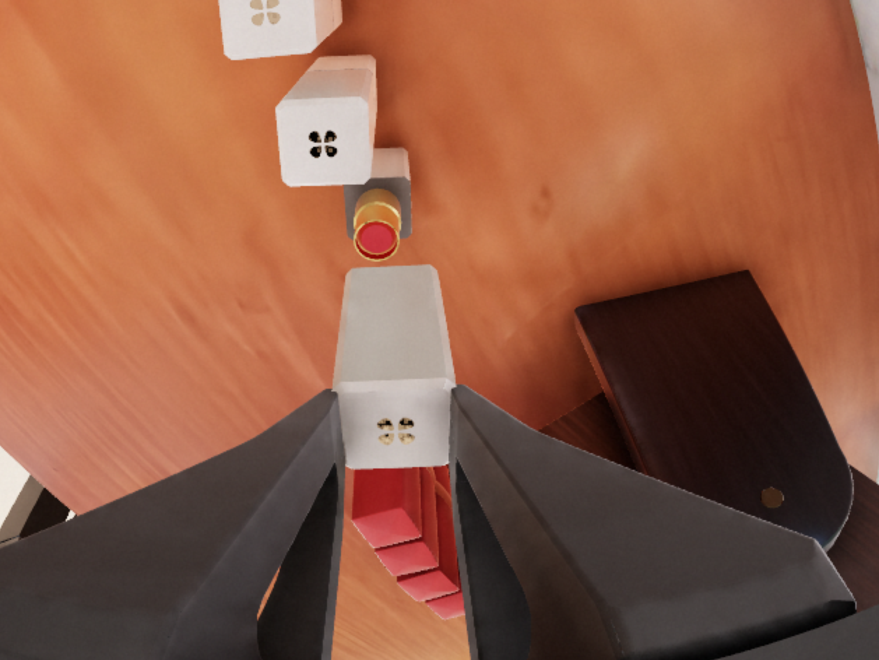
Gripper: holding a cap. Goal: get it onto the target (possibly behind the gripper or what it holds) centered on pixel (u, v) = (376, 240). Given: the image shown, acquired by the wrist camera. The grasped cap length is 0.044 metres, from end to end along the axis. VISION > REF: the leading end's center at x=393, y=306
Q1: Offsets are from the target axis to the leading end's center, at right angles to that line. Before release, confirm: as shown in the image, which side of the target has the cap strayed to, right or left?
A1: Right

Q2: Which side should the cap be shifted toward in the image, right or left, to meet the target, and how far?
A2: Left, 4.7 mm

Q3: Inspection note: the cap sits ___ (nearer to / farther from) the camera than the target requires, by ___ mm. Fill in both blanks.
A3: Farther from, 1.9 mm

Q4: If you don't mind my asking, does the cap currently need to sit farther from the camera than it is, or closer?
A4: closer

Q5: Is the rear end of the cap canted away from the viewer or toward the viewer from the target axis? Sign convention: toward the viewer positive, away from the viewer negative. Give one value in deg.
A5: 1

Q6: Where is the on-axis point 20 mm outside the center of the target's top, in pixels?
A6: x=374, y=274

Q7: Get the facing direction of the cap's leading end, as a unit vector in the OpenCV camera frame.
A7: [0.01, -0.48, 0.88]

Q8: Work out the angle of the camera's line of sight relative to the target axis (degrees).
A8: 25°

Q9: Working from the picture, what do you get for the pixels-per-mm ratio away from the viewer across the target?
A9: 3.2

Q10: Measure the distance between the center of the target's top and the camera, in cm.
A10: 16.9 cm

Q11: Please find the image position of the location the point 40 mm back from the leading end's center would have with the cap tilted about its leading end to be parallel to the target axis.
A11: x=394, y=419

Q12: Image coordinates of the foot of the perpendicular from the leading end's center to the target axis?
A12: x=373, y=298

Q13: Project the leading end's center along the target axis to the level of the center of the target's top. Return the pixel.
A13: x=392, y=247
